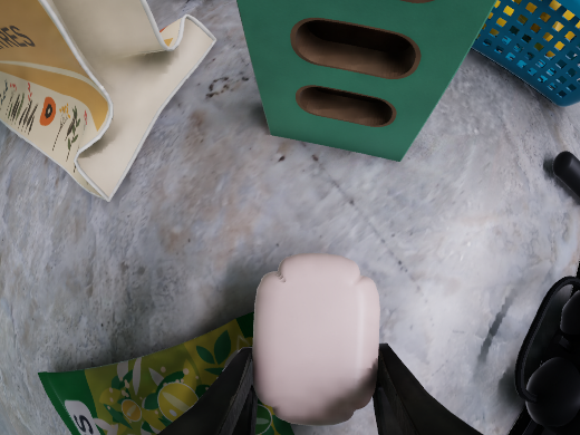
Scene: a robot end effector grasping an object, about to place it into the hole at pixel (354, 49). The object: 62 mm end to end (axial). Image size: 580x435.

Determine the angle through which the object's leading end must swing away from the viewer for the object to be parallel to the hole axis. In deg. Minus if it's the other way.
-1
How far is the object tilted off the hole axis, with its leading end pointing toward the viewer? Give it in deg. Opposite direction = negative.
-1
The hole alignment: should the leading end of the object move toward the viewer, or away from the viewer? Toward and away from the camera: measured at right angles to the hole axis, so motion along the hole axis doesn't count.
Toward
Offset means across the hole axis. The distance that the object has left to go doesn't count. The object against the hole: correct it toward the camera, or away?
toward the camera
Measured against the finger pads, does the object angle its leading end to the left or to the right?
Right
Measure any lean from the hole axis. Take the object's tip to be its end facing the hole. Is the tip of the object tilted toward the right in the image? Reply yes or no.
no
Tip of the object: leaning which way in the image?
Left
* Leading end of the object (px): (319, 253)
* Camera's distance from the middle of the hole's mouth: 10.3 cm
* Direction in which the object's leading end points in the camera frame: [0.04, -0.94, 0.35]
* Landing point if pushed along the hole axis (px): (352, 99)
